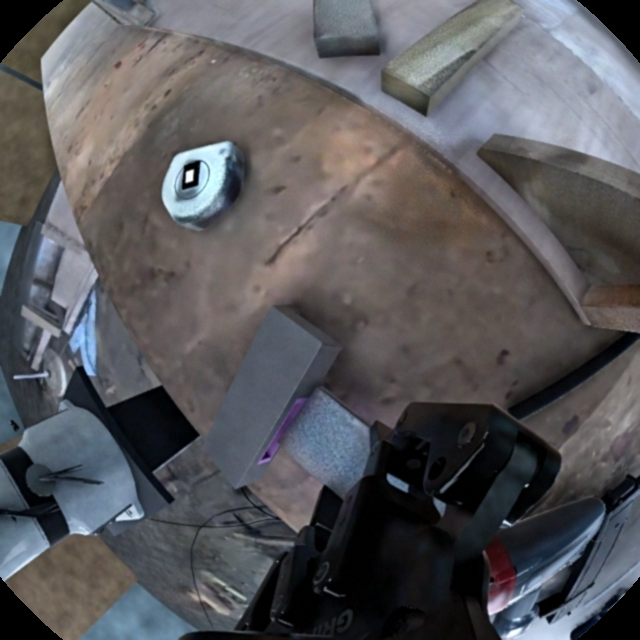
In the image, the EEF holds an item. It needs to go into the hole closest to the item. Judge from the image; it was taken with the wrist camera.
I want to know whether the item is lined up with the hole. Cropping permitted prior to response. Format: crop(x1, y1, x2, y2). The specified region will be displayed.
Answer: crop(210, 330, 410, 530)
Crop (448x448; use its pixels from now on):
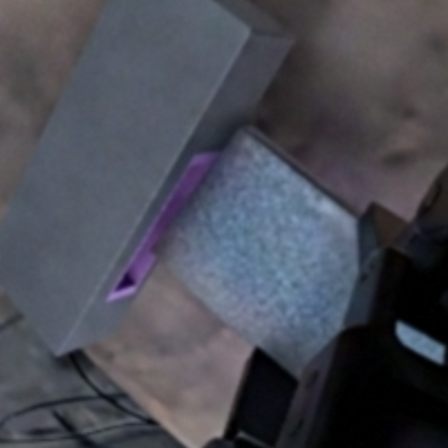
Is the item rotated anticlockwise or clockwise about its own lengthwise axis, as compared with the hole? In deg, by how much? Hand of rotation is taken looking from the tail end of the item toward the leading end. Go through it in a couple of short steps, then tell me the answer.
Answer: Across its leading end, its midline runs from (156, 249) to (242, 122)
Matched to the hole, that would run from (161, 247) to (239, 123)
So it's rolled about 5° clockwise
Answer: clockwise, 5°
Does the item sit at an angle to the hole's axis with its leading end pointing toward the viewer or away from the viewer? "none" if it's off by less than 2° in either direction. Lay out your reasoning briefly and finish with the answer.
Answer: If it were straight, the item would be seen about 68° from end-on
It's seen about 69° from end-on
Its tail end leans 69 - 68 = 1° away from the viewer, so its leading end points toward the viewer
Answer: none
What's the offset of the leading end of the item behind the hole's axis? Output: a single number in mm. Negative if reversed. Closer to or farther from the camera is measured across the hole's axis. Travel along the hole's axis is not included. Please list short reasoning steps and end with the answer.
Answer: Leading end at (198, 189), hole at (160, 230)
Gap along the axis ≈ 0.2 mm
Pushed straight in, it lands at (197, 188)
Its miss has a component of 3.8 px toward the viewer
Scale that way ≈ 1.32 px/mm
Offset = 3.8 / 1.32 = 2.9 mm
Answer: -2.9
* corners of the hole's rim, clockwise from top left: (190, 165), (213, 161), (136, 285), (112, 293)
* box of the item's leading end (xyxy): [148, 122, 249, 251]
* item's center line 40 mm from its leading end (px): (305, 282)
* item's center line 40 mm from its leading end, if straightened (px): (304, 282)
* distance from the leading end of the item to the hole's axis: 16.2 mm
